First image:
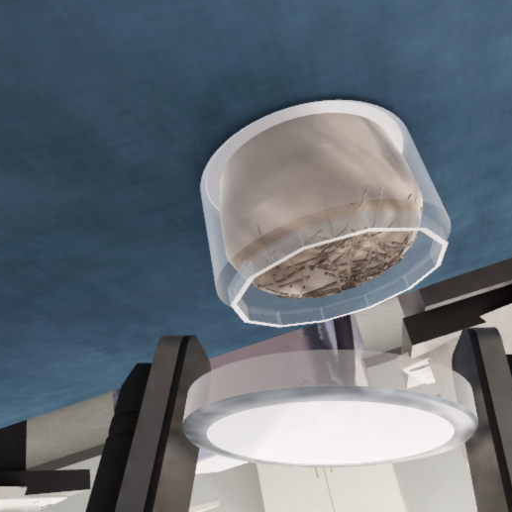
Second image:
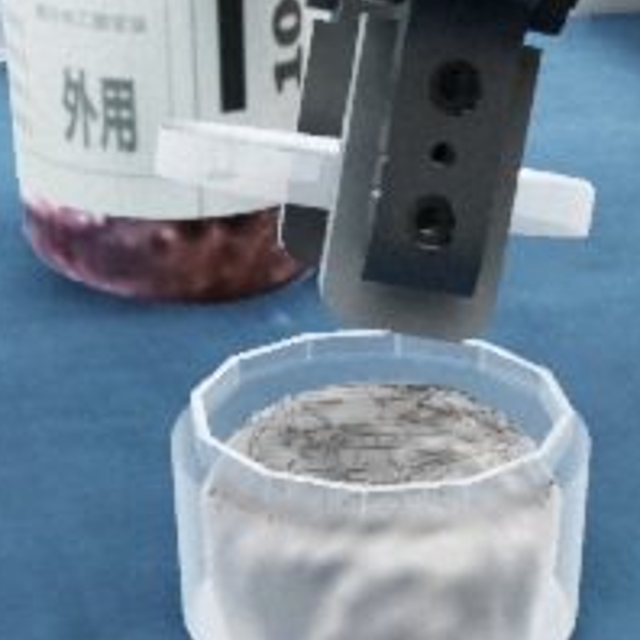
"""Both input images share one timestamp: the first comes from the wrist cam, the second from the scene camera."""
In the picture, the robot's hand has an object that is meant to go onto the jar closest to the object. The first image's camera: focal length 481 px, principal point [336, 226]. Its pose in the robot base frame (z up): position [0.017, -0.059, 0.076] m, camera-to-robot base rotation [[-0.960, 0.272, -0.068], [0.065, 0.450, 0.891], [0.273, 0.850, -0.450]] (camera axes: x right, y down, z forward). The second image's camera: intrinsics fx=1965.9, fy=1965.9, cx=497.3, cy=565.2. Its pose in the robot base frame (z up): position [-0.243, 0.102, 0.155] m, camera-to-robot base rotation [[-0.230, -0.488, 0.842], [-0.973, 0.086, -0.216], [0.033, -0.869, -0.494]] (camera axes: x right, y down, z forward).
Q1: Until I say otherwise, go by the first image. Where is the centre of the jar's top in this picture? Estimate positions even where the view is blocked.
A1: [342, 283]
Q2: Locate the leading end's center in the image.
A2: [330, 404]
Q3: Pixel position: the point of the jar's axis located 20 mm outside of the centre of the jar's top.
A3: [366, 362]
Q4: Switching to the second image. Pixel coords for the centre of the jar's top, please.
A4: [382, 403]
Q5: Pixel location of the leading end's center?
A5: [373, 202]
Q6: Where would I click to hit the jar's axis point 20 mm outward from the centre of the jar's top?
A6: [382, 272]
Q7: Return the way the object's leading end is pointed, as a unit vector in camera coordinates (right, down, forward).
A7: [-0.15, 0.96, 0.23]
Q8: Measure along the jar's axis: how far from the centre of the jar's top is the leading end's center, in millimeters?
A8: 27 mm
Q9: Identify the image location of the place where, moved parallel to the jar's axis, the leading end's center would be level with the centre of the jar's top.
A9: [373, 373]
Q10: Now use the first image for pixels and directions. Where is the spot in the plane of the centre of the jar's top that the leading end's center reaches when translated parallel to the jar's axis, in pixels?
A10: [301, 295]
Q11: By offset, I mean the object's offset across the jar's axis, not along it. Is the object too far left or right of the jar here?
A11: left
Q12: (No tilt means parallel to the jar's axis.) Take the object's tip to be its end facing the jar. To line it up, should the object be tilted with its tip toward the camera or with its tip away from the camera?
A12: Tilt it 10° with its tip toward the camera.
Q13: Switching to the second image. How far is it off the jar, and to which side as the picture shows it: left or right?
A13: 1 mm to the left
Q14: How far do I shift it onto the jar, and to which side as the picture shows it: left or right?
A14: 1 mm to the right
